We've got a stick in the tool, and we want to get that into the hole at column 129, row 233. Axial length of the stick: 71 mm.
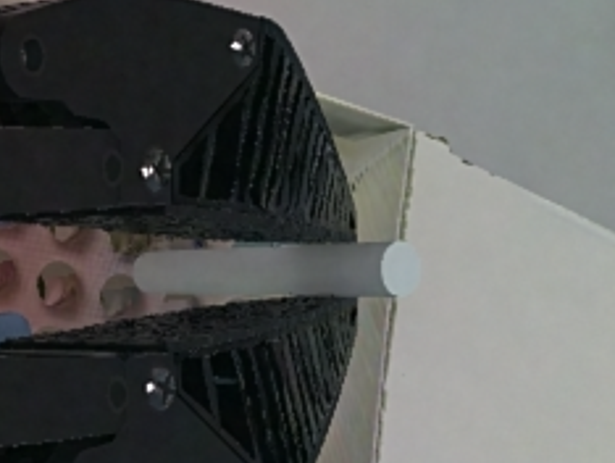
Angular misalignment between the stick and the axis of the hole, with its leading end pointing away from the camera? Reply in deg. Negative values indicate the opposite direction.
-9

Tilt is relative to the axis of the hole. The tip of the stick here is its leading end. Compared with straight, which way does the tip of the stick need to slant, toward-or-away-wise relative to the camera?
Away from the camera

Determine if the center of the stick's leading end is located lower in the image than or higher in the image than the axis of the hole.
lower

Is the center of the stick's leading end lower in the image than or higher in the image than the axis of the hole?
lower

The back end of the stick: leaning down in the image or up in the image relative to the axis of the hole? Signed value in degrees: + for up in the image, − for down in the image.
-5

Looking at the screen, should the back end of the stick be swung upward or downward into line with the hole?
upward

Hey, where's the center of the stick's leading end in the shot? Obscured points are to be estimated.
[148, 272]

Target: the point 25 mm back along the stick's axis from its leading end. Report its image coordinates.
[223, 271]

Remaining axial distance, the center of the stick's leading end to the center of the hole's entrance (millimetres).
7.0 mm

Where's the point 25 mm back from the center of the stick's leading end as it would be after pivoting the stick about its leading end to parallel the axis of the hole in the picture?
[204, 263]

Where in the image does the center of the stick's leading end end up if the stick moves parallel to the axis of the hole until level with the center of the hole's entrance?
[134, 274]

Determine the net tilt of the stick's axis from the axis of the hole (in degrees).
10
